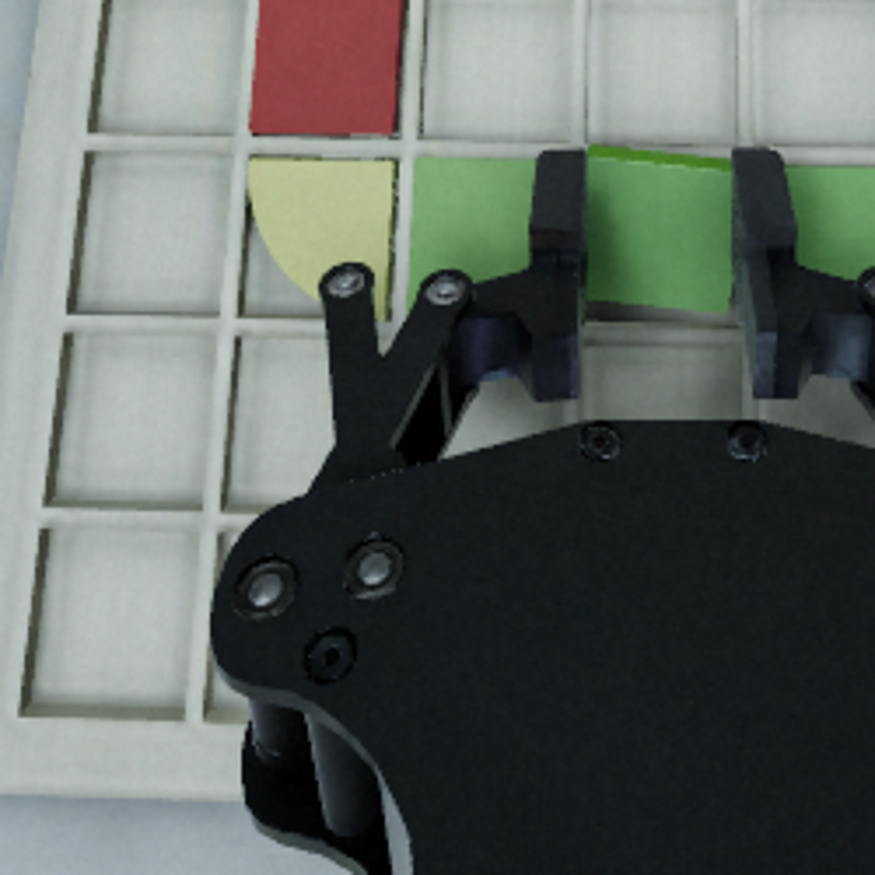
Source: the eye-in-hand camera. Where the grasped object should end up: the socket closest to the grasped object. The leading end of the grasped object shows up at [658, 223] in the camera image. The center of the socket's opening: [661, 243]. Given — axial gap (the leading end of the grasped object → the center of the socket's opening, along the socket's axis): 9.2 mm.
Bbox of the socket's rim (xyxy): [580, 160, 740, 330]
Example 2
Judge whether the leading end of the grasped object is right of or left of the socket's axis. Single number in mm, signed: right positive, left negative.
-0.6
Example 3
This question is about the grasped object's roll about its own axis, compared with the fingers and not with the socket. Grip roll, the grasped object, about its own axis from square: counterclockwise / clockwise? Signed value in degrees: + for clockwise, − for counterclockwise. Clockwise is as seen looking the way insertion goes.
7
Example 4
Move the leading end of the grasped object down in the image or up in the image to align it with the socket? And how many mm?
4.6 mm down
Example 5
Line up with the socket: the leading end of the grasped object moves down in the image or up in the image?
Down
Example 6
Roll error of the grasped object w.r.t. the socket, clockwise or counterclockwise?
Clockwise
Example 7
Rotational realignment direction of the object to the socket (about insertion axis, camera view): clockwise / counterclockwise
counterclockwise
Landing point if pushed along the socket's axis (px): [657, 215]
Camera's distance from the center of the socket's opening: 19.5 cm
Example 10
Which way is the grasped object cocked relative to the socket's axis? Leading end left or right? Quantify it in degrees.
Hard to tell from this view: somewhere between 23 degrees left and 10 degrees right. I'd look again from closer, or from another side.
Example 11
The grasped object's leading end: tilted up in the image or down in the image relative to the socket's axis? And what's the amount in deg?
Can't tell exactly from this view: somewhere between 46 degrees up and 13 degrees up. I'd look again from closer, or from another side.
